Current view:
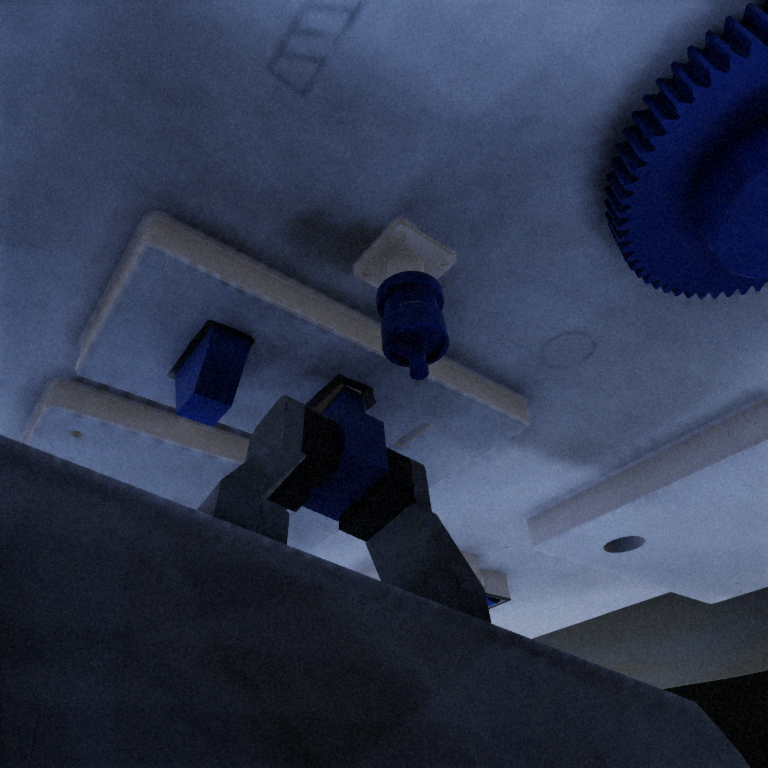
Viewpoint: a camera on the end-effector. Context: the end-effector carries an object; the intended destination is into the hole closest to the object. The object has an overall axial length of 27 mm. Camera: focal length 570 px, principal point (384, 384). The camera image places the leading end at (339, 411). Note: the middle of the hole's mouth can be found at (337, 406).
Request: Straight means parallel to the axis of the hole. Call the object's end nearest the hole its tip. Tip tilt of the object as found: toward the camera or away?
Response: As found, the tip is tilted 13° away from the camera.
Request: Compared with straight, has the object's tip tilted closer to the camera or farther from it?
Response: Farther from the camera.
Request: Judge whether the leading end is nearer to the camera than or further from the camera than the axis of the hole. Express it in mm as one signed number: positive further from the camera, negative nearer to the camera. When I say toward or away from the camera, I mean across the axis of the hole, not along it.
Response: -3.5
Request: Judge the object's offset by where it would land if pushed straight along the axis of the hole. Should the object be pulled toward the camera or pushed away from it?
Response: pushed
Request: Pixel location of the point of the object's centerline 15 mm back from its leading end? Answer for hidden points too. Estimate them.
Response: (339, 451)
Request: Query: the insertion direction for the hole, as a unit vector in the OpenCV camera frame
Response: [-0.06, -0.78, 0.63]
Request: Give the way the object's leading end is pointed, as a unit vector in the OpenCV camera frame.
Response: [-0.07, -0.61, 0.79]
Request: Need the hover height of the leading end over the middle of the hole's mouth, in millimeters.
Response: 4.4
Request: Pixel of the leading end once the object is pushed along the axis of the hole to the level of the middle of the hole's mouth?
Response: (339, 398)
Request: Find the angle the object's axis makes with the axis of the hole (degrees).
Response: 13
